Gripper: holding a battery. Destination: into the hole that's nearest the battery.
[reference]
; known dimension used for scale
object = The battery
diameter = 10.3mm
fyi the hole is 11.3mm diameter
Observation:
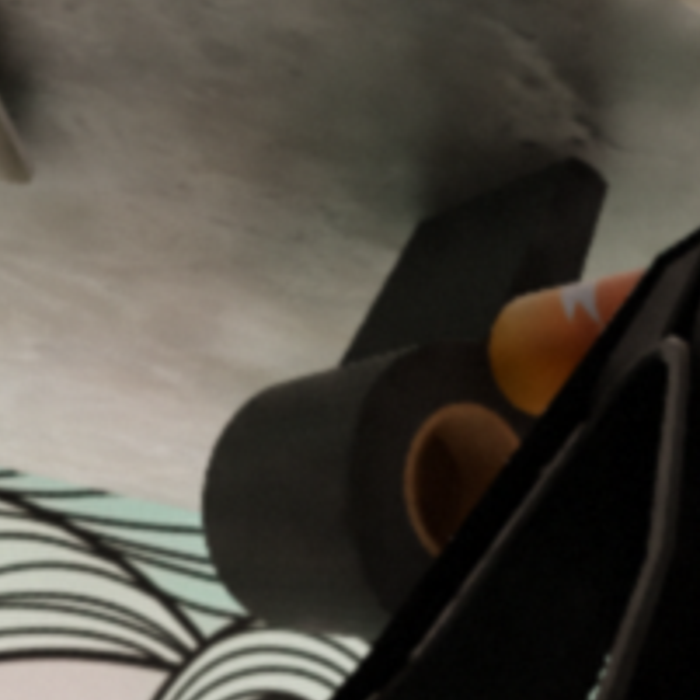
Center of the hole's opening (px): [470, 485]
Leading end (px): [534, 354]
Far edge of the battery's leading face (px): [581, 348]
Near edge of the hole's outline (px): [413, 496]
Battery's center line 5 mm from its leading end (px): [563, 350]
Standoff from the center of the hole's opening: 1.0 mm
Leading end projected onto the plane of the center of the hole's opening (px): [528, 356]
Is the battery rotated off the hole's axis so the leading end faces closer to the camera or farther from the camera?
Farther
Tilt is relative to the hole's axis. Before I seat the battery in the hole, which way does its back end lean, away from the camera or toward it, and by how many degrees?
Toward the camera, by 6 degrees.
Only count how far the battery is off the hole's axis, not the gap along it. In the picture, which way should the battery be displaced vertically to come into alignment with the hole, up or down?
Down
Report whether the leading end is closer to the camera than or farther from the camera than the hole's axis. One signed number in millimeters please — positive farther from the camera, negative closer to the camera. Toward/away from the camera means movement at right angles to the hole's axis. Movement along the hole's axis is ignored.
+8.5
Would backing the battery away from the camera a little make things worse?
Yes
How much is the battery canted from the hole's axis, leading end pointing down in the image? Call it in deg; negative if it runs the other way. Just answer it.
-2
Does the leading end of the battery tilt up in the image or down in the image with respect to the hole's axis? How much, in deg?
Up, 2°
